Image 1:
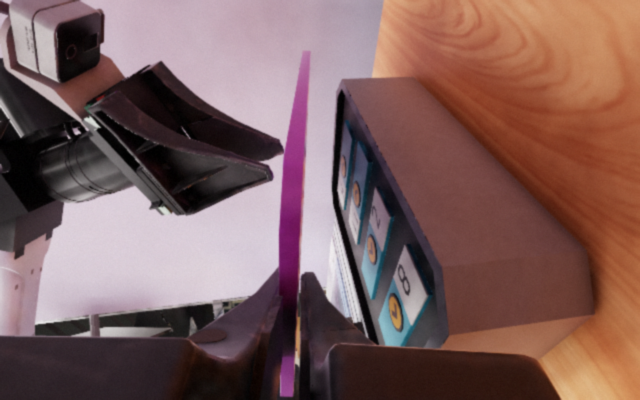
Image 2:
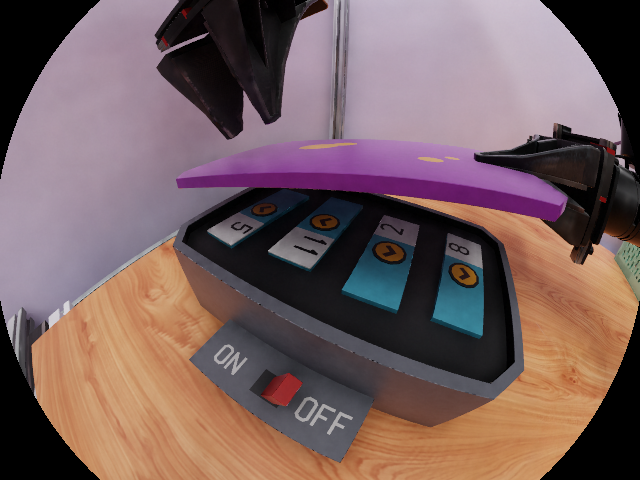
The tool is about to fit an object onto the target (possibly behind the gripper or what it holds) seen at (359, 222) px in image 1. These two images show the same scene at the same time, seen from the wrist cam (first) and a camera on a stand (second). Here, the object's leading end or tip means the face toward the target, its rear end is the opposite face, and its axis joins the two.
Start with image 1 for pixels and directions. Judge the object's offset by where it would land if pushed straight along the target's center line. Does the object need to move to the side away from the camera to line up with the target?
Yes
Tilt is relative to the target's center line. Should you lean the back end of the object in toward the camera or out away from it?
toward
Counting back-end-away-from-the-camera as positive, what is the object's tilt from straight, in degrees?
4 degrees
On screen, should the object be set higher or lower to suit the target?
lower
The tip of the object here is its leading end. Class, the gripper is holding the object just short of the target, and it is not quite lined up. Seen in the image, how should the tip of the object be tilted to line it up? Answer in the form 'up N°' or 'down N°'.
up 8°
